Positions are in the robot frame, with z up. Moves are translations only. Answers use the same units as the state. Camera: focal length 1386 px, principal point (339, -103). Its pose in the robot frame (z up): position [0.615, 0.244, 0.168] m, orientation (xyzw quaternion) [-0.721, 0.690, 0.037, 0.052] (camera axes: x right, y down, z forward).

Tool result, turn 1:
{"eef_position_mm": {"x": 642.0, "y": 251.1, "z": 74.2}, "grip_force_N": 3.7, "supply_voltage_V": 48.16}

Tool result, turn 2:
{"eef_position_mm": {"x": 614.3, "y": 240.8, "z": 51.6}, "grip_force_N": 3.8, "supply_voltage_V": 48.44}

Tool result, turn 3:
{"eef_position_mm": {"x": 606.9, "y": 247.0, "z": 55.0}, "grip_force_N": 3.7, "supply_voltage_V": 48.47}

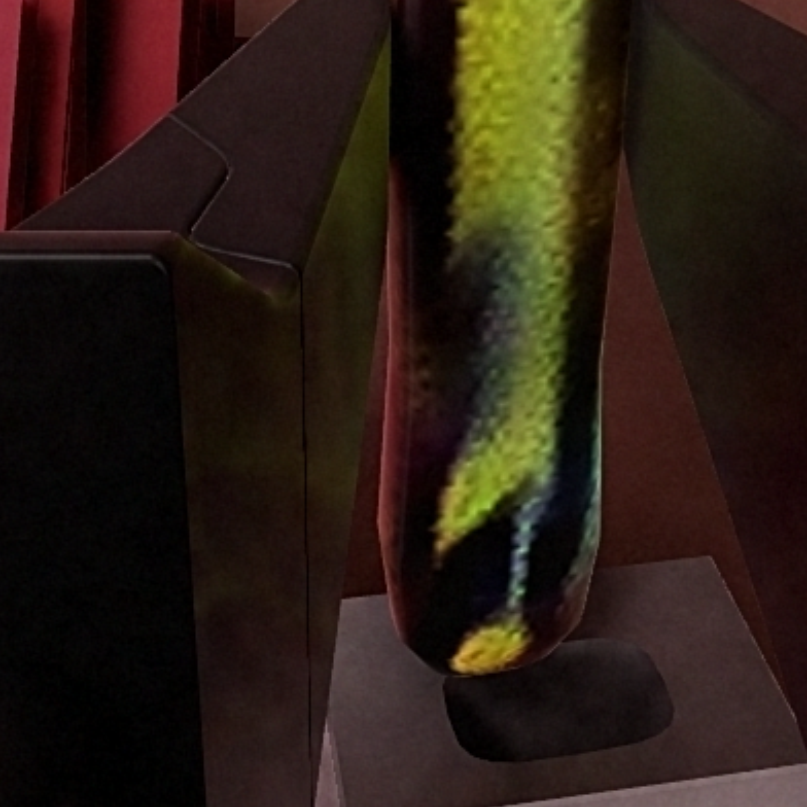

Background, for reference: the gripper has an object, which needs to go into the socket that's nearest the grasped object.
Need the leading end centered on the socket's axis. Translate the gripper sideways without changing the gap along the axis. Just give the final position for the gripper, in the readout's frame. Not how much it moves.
{"x": 606.7, "y": 240.0, "z": 55.4}
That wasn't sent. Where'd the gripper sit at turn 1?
{"x": 642.0, "y": 251.1, "z": 74.2}
